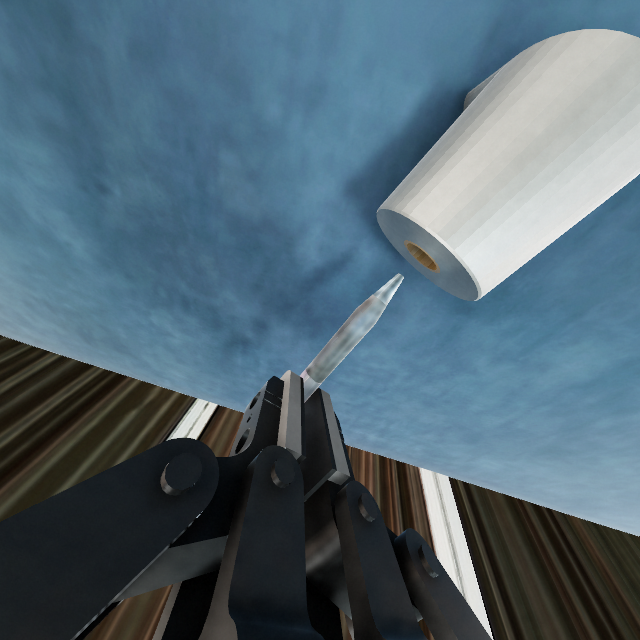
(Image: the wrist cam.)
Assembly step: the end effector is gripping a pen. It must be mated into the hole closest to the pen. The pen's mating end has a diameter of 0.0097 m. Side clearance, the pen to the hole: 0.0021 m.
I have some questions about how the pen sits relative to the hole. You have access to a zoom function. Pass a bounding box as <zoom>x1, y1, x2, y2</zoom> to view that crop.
<zoom>350, 220, 470, 340</zoom>
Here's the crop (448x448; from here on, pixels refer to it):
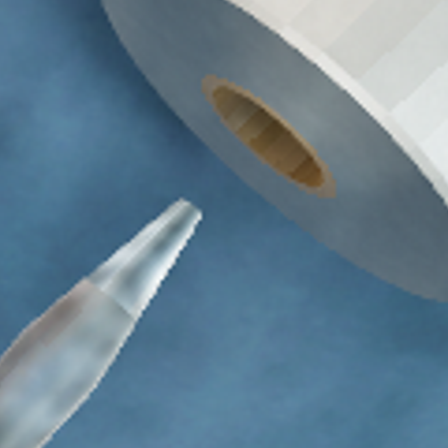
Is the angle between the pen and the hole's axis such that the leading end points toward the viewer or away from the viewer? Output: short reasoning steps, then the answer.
If it were straight, the pen would be seen about 83° from end-on
It's seen about 76° from end-on
Its back end leans 83 - 76 = 7° toward the viewer, so its leading end points away from the viewer
Final answer: away
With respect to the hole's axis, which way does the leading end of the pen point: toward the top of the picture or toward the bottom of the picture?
up
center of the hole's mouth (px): [266, 137]
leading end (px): [190, 207]
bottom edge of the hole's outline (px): [320, 187]
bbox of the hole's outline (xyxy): [212, 86, 324, 187]
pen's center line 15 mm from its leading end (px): [93, 319]
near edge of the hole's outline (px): [281, 123]
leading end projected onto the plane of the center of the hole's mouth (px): [261, 140]
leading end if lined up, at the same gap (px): [193, 206]
